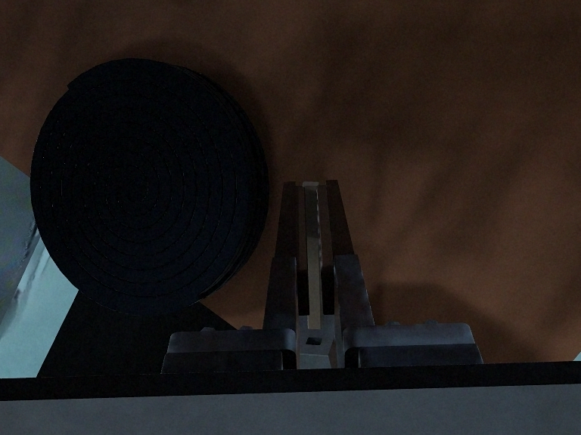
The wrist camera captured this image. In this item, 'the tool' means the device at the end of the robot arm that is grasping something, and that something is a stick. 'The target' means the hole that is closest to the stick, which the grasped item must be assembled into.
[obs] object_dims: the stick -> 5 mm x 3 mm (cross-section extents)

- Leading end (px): (315, 326)
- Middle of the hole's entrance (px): (314, 341)
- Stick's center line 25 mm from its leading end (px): (313, 267)
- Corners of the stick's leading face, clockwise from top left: (308, 323), (322, 324), (321, 329), (307, 328)
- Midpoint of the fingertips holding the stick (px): (311, 203)
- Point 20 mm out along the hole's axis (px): (303, 300)
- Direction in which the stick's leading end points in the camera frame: [0.04, 0.89, 0.46]
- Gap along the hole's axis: 9.0 mm
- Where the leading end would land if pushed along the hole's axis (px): (319, 344)
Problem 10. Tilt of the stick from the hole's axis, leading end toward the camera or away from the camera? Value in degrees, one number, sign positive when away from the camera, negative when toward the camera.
-4
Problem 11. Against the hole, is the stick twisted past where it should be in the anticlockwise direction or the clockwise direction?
anticlockwise
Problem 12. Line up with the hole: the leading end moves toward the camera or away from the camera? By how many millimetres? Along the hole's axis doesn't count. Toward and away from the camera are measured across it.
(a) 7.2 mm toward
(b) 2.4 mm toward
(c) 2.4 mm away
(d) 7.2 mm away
c
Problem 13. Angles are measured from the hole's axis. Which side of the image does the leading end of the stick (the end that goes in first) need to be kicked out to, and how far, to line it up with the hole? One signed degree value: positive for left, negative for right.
-10°
